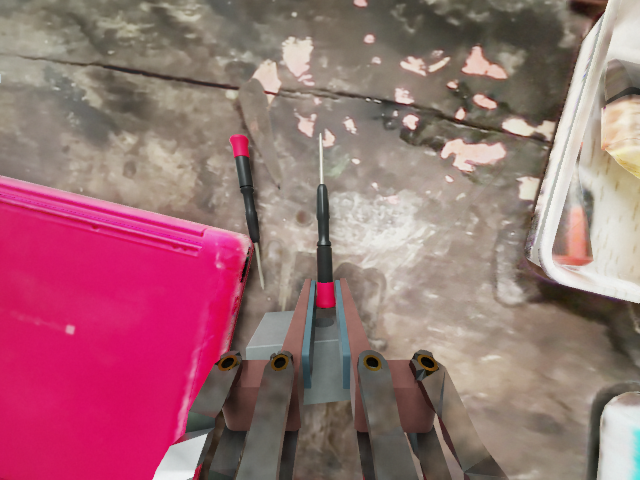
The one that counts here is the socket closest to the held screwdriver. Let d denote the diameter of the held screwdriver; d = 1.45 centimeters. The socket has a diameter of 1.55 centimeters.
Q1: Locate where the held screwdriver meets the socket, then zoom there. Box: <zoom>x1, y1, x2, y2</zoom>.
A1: <zoom>260, 220, 390, 350</zoom>
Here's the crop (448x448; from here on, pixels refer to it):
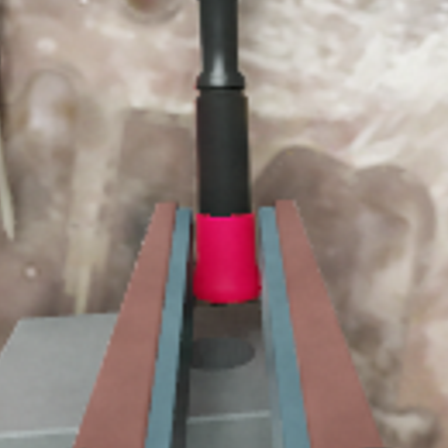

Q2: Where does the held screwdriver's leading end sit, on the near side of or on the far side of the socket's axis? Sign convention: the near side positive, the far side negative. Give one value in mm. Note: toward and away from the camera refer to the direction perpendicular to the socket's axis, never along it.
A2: 0

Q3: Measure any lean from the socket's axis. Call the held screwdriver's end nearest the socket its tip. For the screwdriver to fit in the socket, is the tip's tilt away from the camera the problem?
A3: No

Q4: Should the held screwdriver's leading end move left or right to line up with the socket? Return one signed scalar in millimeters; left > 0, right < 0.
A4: +3

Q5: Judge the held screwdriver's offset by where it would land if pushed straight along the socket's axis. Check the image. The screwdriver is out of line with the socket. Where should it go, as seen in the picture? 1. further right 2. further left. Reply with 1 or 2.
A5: 2

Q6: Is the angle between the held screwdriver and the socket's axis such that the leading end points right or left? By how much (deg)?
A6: 1° left

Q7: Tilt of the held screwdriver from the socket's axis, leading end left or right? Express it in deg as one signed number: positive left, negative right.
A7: +1

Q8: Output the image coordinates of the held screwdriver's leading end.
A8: [227, 292]

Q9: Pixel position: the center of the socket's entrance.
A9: [216, 352]

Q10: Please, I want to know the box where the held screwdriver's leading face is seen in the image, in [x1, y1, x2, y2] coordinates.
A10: [191, 283, 264, 303]

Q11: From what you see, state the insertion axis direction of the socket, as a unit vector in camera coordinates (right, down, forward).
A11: [0.04, 1.00, -0.01]

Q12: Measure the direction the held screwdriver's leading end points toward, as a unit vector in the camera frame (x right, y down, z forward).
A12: [0.03, 1.00, -0.07]

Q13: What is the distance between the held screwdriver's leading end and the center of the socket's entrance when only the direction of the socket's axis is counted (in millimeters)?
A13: 12

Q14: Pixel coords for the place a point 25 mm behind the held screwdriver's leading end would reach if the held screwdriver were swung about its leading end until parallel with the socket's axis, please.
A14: [222, 167]

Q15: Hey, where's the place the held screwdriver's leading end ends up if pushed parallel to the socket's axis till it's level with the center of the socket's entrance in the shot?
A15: [230, 351]

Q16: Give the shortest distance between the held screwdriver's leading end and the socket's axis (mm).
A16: 3
